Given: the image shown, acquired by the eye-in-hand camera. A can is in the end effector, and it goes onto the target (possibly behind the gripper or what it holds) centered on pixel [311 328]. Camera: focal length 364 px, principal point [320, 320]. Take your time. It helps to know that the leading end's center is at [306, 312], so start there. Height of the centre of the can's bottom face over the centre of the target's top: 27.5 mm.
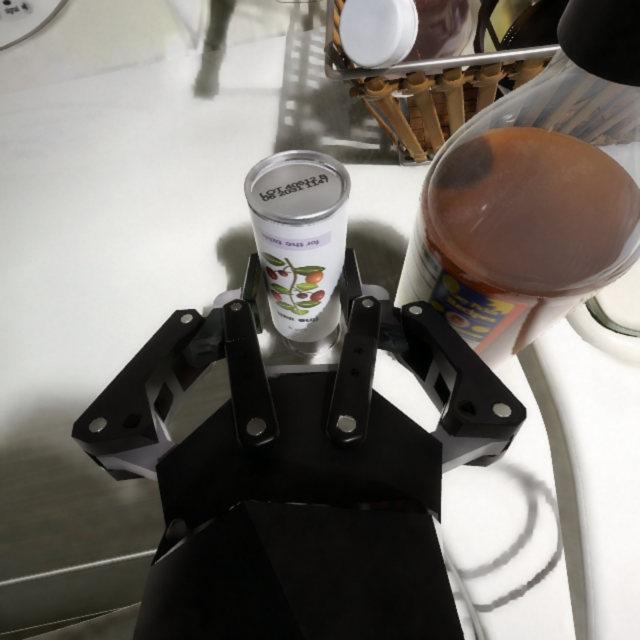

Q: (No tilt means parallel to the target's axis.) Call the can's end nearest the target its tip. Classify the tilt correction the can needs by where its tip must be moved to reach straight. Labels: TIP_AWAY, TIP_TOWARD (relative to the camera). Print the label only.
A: TIP_AWAY
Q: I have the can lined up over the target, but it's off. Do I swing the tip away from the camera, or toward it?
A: Away from the camera.
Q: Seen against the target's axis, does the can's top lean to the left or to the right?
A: Right
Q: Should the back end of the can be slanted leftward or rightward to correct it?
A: It should be slanted leftward.
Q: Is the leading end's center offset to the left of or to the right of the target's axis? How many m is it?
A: 0.0003 m left
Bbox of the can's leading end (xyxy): [271, 285, 340, 342]
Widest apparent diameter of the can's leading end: 68 px
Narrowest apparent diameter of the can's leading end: 57 px
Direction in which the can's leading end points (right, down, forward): [0.01, 0.54, 0.84]
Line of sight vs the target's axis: 22°
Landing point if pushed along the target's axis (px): [310, 329]
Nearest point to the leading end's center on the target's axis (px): [306, 311]
